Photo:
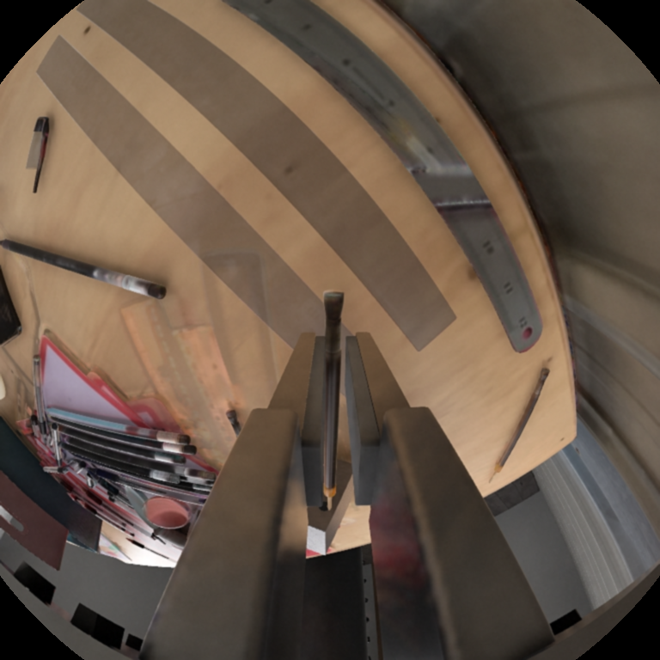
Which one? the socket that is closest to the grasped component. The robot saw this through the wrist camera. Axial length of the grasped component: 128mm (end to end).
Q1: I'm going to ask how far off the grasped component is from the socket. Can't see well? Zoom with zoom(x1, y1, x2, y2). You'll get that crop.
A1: zoom(280, 450, 380, 550)
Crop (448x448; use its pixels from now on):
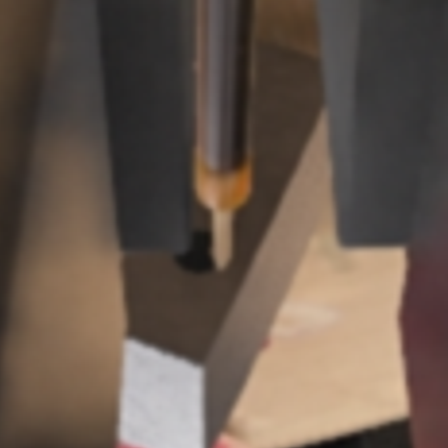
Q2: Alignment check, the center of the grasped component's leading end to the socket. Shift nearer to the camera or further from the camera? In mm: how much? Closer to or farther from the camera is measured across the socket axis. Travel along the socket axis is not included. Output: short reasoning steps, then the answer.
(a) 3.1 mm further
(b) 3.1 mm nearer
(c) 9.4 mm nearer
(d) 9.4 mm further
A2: Leading end at [221, 266], socket at [198, 251]
Gap along the axis ≈ 1.7 mm
Pushed straight in, it lands at [220, 271]
Its miss has a component of 20.2 px nearer to the camera
Scale that way ≈ 6.48 px/mm
Offset = 20.2 / 6.48 = 3.1 mm
Final answer: a
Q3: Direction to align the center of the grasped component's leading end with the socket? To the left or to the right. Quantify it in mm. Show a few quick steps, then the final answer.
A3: Leading end at [221, 266], socket at [198, 251]
Gap along the axis ≈ 1.7 mm
Pushed straight in, it lands at [220, 271]
Its miss has a component of 22.9 px to the right
Scale that way ≈ 7.74 px/mm
Offset = 22.9 / 7.74 = 3.0 mm
Final answer: Left, 3.0 mm
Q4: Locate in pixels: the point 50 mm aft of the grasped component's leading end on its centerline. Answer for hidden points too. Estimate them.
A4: [226, 49]
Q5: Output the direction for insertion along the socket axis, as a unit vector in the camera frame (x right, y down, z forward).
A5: [-0.01, 0.89, 0.46]
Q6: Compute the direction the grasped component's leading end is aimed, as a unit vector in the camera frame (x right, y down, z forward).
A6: [-0.01, 0.89, 0.46]
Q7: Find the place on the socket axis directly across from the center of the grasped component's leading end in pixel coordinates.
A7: [198, 245]
